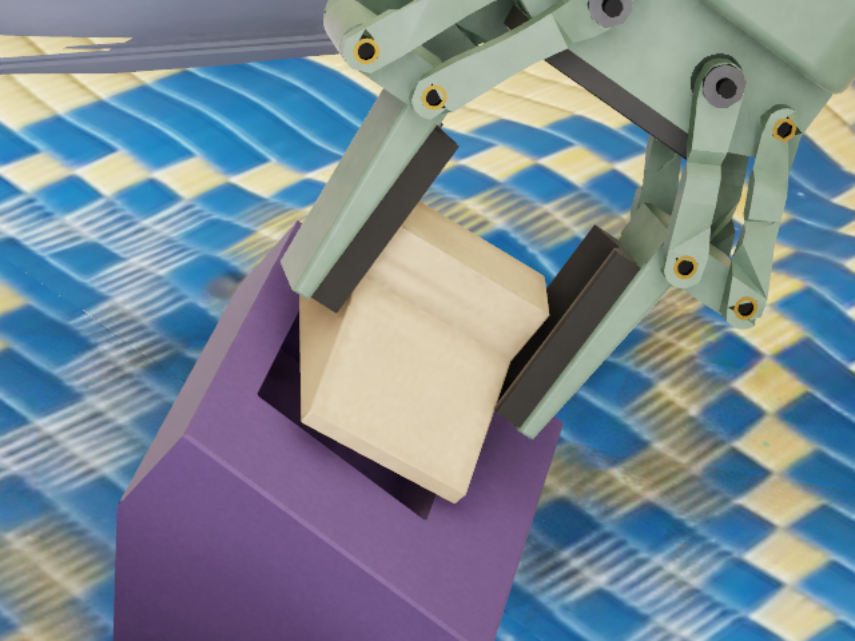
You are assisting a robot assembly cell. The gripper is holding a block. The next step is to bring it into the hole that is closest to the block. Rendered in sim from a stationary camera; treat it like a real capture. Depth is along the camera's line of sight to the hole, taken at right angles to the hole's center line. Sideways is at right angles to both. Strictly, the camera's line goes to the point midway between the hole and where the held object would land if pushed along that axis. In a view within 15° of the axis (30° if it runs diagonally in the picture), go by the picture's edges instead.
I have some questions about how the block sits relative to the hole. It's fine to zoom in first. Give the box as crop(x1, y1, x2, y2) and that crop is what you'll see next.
crop(90, 130, 590, 630)
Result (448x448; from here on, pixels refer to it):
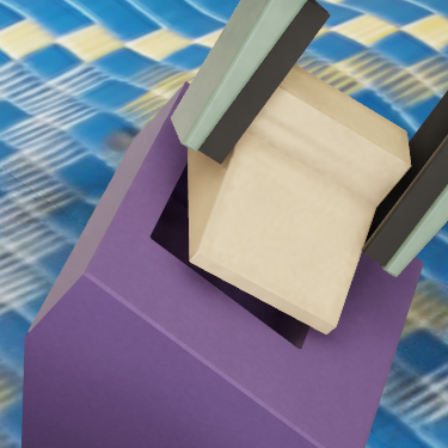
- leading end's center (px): (256, 235)
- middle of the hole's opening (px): (249, 240)
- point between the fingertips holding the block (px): (279, 203)
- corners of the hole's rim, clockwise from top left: (200, 135), (341, 242), (300, 350), (149, 237)
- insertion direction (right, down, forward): [-0.58, 0.59, 0.56]
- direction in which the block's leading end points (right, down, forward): [-0.64, 0.58, 0.50]
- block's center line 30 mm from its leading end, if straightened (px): (320, 170)
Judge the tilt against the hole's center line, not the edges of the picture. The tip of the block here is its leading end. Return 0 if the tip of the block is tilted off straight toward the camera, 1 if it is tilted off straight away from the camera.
0
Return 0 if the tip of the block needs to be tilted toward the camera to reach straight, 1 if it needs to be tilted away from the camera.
1
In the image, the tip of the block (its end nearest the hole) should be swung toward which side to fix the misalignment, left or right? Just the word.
right
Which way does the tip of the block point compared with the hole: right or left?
Left
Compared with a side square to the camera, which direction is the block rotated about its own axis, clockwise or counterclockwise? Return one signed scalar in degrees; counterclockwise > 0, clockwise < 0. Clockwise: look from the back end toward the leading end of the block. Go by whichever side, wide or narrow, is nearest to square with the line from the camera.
33
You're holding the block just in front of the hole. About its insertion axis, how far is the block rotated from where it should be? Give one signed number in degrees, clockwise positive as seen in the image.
-19°
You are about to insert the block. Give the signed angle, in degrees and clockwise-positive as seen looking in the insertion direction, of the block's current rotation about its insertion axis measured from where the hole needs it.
-19°
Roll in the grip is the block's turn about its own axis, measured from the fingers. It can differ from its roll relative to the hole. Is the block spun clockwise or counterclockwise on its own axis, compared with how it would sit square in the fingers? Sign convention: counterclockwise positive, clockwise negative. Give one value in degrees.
7
